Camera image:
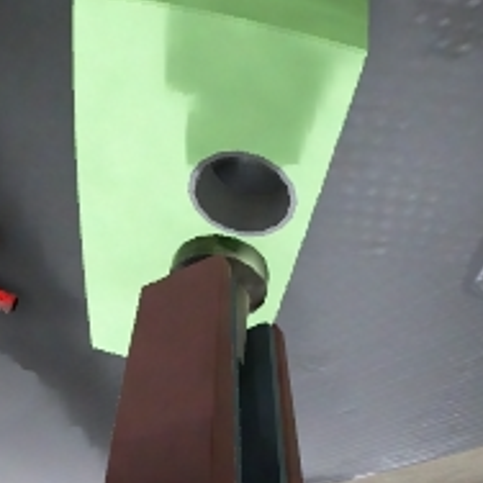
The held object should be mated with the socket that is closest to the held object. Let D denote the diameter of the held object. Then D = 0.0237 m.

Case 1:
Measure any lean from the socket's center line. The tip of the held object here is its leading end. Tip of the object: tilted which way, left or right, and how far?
4.9° to the left
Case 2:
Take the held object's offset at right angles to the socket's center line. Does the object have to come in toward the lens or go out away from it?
in
